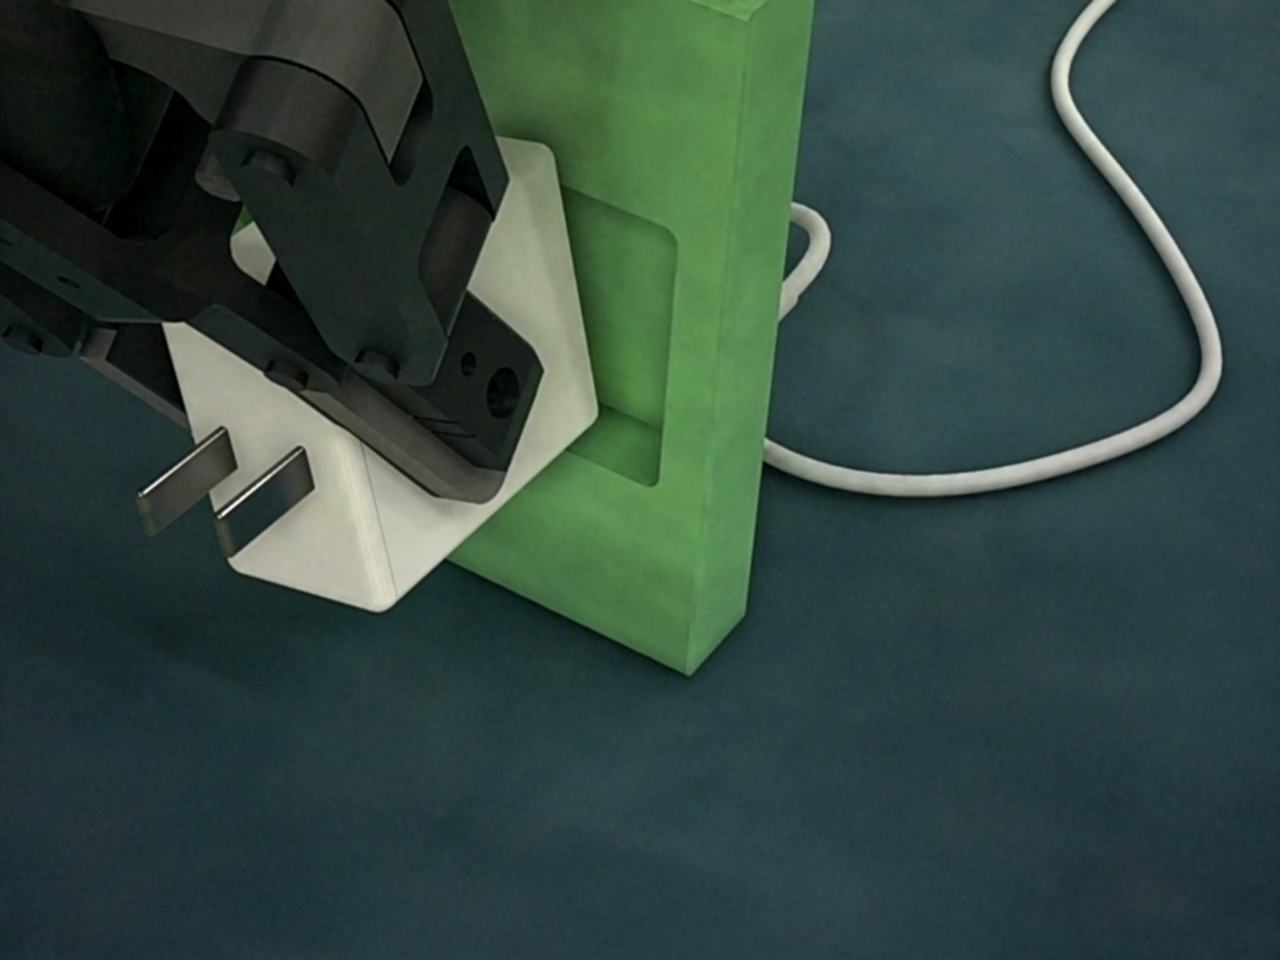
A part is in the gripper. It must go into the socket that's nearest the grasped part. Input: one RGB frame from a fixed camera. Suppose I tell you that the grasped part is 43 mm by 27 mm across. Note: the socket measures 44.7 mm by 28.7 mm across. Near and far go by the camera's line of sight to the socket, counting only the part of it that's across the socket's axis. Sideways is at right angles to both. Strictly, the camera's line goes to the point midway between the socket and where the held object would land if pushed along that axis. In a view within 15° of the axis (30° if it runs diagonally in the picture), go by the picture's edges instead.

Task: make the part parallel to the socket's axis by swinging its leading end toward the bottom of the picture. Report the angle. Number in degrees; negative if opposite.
-1
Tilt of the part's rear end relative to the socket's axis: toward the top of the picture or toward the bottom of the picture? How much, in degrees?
up, 1°
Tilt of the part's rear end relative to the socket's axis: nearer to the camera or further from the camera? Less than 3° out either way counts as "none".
none
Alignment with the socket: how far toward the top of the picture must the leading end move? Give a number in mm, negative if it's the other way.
-13.1
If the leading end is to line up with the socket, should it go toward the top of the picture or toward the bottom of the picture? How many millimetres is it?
down, 13.1 mm
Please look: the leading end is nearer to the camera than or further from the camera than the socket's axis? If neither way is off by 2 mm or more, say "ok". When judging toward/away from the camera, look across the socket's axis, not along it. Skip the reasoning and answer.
ok
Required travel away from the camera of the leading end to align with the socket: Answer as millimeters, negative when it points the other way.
-1.2
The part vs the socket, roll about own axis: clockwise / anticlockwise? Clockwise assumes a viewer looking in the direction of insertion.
anticlockwise
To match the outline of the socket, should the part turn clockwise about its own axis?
yes
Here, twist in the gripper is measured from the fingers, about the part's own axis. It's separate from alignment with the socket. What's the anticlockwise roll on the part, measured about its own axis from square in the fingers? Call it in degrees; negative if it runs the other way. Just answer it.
-5
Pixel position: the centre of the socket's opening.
(579,329)
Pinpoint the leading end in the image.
(502,269)
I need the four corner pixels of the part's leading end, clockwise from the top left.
(396,115), (557,140), (605,419), (452,385)
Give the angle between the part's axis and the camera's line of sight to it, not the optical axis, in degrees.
48°
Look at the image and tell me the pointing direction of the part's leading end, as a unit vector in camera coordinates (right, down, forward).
[0.54, -0.52, 0.66]
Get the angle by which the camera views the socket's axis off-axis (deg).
47°
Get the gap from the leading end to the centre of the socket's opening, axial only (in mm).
2.6 mm
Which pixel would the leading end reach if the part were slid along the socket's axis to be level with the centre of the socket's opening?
(512,260)
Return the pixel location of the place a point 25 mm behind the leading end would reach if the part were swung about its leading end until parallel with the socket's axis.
(392,360)
